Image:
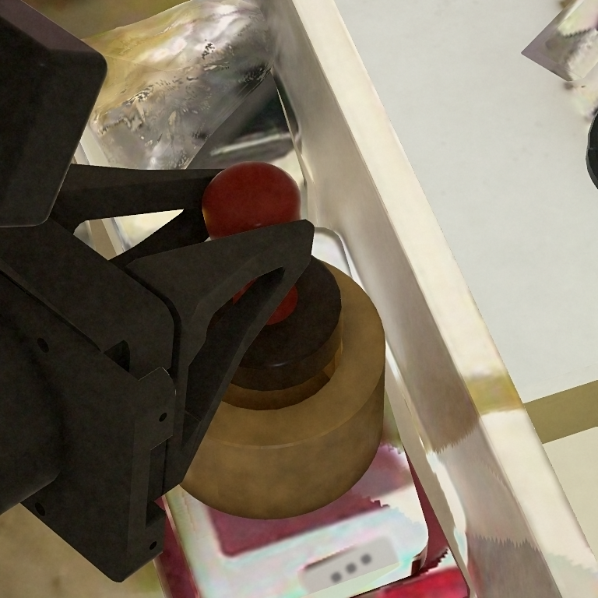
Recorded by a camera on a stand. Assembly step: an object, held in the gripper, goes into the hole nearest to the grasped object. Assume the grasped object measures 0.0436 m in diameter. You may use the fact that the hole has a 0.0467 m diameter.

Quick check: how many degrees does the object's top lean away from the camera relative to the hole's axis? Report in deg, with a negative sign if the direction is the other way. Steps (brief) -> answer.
If it were straight, the object would be seen about 35° from end-on
It's seen about 33° from end-on
Its top leans 35 - 33 = 2° towards the camera, so its bottom points away from the camera
Answer: -2
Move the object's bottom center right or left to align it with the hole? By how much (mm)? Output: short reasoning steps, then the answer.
Bottom at [269, 329], hole at [264, 344]
Gap along the axis ≈ 5.2 mm
Pushed straight in, it lands at [270, 339]
Its miss has a component of 6.6 px right
Scale that way ≈ 3.35 px/mm
Offset = 6.6 / 3.35 = 2.0 mm
Answer: Left, 2.0 mm
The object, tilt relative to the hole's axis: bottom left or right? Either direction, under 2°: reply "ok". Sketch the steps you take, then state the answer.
Bottom at [269, 329]
50 mm back along its center line: [255, 231]
If it were straight, that would be at [264, 224]
The difference has a component of 9.4 px left
At about 3.62 px/mm, that's 9.4 / 3.62 = 2.6 mm
Its top leans asin(2.6 / 50) = 3° that way, so its bottom points right
Answer: Right
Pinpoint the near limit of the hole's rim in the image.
[267, 410]
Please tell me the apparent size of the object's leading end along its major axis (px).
148 px
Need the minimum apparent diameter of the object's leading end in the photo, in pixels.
123 px
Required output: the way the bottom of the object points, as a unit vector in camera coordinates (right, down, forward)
[0.07, 0.55, 0.83]
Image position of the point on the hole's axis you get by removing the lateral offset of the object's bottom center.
[263, 334]
